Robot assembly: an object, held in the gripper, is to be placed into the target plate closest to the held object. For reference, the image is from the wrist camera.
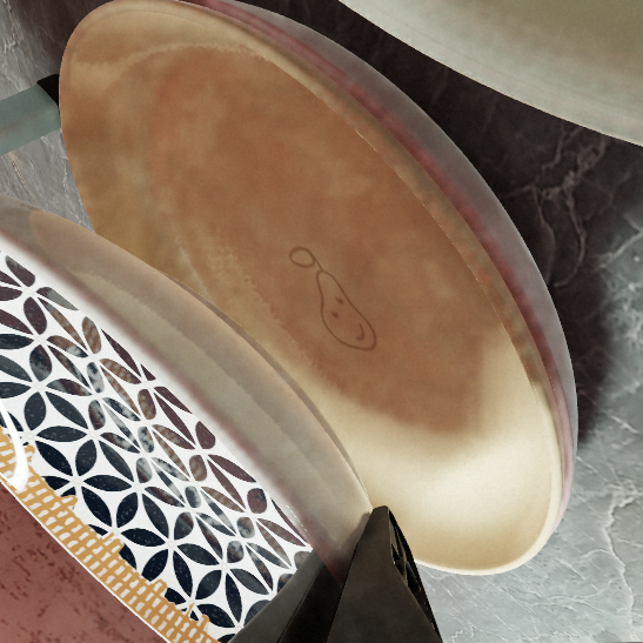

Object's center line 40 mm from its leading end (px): (116, 523)
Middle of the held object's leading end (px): (215, 434)
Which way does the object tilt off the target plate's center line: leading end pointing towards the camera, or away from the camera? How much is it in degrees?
Away, 5°
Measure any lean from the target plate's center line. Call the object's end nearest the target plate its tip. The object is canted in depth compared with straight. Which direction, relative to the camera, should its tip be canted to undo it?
Toward the camera
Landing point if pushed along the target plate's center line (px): (286, 374)
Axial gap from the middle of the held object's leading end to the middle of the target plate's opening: 31.5 mm
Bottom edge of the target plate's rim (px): (475, 570)
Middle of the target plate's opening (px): (286, 350)
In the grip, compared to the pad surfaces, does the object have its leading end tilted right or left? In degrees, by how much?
Right, 40°
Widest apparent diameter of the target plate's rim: 678 px
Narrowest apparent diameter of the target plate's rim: 291 px
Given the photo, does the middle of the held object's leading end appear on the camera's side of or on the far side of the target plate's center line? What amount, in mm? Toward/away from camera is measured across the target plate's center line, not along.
Far side, 12.7 mm
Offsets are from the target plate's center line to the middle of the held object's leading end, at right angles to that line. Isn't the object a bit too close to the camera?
No
